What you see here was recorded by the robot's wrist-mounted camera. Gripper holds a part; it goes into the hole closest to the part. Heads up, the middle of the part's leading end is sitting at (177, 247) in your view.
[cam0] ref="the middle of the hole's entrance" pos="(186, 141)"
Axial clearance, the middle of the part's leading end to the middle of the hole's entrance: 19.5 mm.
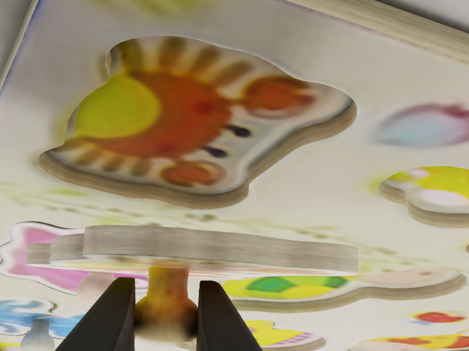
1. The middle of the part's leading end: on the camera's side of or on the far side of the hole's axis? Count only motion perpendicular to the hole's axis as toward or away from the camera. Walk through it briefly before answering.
Leading end at (177, 247), hole at (186, 141)
Gap along the axis ≈ 19.5 mm
Pushed straight in, it lands at (183, 146)
Its miss has a component of 4.6 px away from the camera
Scale that way ≈ 2.51 px/mm
Offset = 4.6 / 2.51 = 1.8 mm
Final answer: far side
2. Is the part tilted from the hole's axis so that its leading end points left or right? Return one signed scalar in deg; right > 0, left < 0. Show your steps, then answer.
Leading end at (177, 247)
10 mm back along its center line: (174, 307)
If it were straight, that would be at (173, 305)
The difference has a component of 0.7 px right
At about 6.05 px/mm, that's 0.7 / 6.05 = 0.1 mm
Its rear end leans asin(0.1 / 10) = 1° that way, so its leading end points left
Final answer: -1
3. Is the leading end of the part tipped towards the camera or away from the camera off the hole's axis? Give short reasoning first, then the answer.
Leading end at (177, 247)
10 mm back along its center line: (174, 307)
If it were straight, that would be at (173, 305)
The difference has a component of 3.9 px away from the camera
At about 1.56 px/mm, that's 3.9 / 1.56 = 2.5 mm
Its rear end leans asin(2.5 / 10) = 14° that way, so its leading end points towards the camera
Final answer: towards
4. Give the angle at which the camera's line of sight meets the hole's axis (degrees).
62 deg
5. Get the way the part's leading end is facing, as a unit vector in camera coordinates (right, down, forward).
[0.05, -0.96, 0.28]
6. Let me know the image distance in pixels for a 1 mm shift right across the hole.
5.5
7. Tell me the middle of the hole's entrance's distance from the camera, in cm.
12.6 cm
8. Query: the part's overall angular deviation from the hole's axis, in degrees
15 deg
